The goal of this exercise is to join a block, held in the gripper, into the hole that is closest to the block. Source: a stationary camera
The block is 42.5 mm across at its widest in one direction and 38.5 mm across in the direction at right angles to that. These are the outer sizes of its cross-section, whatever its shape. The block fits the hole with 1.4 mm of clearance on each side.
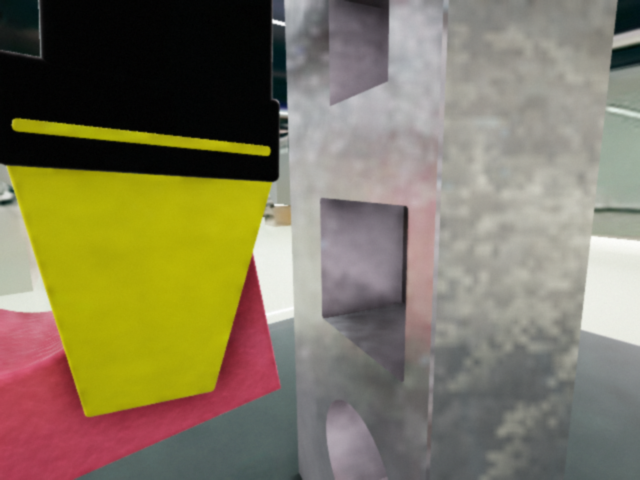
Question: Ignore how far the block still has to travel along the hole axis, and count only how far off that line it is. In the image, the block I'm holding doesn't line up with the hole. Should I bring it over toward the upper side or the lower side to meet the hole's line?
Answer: lower

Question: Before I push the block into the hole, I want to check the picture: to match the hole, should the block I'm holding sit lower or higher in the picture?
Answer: lower
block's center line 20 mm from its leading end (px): [146, 305]
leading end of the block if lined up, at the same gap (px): [237, 292]

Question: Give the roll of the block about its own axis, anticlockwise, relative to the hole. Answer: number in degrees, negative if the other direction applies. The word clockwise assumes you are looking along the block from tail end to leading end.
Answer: +5

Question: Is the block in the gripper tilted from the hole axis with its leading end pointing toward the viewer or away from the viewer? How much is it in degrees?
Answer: 1° away

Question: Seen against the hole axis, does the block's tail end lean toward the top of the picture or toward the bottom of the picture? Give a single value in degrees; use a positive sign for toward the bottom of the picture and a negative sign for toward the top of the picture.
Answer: +8

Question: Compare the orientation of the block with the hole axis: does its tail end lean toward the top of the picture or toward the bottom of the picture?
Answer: down
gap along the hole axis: 32.9 mm

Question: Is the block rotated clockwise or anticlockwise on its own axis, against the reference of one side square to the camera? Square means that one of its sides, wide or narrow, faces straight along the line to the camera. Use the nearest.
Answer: clockwise
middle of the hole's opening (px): [354, 275]
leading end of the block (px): [235, 280]
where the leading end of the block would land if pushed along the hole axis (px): [353, 264]
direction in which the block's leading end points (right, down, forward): [0.87, -0.22, 0.44]
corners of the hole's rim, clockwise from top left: [320, 197], [408, 206], [404, 384], [322, 317]
